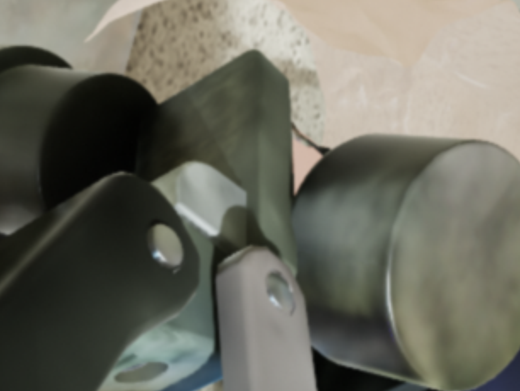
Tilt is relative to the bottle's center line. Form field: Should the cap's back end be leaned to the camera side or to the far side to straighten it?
The back end should be leaned 10° to the far side.
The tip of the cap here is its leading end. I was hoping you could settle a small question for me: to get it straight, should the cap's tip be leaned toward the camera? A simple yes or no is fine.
Yes
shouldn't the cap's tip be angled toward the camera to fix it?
yes
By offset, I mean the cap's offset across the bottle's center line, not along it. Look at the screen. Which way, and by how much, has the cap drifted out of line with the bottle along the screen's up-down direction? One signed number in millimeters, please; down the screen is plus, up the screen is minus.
+5.6 mm
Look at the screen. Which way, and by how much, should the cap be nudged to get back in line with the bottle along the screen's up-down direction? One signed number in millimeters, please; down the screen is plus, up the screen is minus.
-5.6 mm
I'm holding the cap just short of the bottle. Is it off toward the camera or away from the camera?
It's off away from the camera.
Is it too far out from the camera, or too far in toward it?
Too far out from the camera, 13.8 mm.
